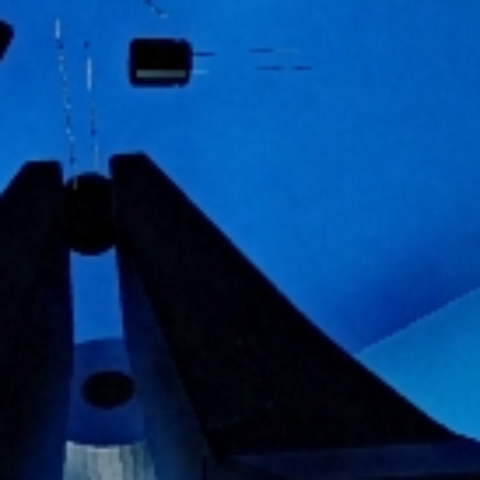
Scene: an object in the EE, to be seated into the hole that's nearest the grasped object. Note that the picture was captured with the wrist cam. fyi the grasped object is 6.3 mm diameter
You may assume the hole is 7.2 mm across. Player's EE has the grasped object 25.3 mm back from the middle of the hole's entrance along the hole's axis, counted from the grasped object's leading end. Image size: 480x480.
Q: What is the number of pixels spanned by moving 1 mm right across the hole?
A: 7.6
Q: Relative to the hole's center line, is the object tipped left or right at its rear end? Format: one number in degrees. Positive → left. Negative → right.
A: -1
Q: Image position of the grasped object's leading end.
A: (92, 241)
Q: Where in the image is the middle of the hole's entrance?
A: (108, 389)
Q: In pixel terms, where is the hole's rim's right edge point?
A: (136, 386)
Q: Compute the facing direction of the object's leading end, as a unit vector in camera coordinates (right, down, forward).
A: [0.12, 0.79, 0.60]
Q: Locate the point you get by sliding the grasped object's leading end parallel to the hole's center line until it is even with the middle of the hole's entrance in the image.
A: (110, 400)
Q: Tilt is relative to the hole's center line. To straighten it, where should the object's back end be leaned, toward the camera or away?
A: It should be leaned away from the camera.
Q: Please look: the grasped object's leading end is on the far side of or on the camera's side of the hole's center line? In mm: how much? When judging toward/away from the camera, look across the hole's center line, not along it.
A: 2 mm to the camera's side
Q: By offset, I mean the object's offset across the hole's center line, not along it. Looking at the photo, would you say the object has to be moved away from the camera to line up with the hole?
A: Yes
